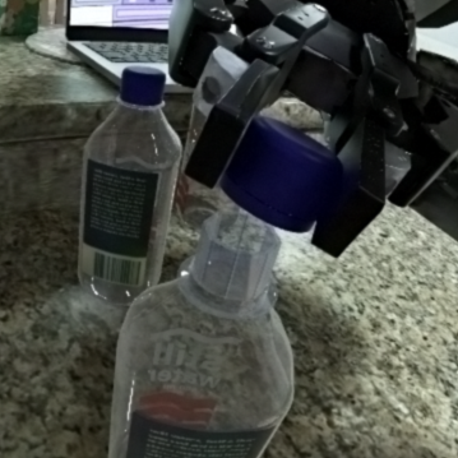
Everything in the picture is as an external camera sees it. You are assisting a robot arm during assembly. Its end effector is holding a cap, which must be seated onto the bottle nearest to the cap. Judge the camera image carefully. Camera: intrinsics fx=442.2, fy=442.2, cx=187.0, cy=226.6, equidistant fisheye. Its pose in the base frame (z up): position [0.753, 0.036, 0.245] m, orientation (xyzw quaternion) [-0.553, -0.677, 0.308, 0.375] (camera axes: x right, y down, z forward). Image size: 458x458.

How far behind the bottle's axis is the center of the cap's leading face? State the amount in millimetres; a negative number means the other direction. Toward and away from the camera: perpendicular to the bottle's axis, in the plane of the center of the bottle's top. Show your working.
Lower end at (265, 202), bottle at (242, 231)
Gap along the axis ≈ 12.2 mm
Pushed straight on, it lands at (254, 238)
Its miss has a component of 3.3 px toward the viewer
Scale that way ≈ 1.77 px/mm
Offset = 3.3 / 1.77 = 1.9 mm
Answer: -1.9
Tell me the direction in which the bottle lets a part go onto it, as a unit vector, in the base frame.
[0.00, 0.00, -1.00]
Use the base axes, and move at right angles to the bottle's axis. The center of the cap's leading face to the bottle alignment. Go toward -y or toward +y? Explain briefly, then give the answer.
Move to the right ≈ -3.9 mm, along [0.16, 0.99, 0.00]
Move away from the viewer ≈ 1.9 mm, along [-0.99, 0.16, 0.00]
y: -3.9 × 0.99 + 1.9 × 0.16 = -3.6 mm
Answer: -y
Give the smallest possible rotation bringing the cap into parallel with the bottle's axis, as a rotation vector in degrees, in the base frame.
[14, 6, 0]
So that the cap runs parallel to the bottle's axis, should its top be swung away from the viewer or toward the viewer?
toward
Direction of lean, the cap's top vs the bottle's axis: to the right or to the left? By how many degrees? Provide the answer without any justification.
right, 13°
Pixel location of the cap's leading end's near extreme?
(262, 221)
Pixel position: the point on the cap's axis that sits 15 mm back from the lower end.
(291, 155)
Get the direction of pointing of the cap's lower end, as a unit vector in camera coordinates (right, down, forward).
[-0.41, 0.81, 0.42]
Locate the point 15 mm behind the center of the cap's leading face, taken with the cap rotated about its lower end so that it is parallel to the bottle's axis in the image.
(279, 153)
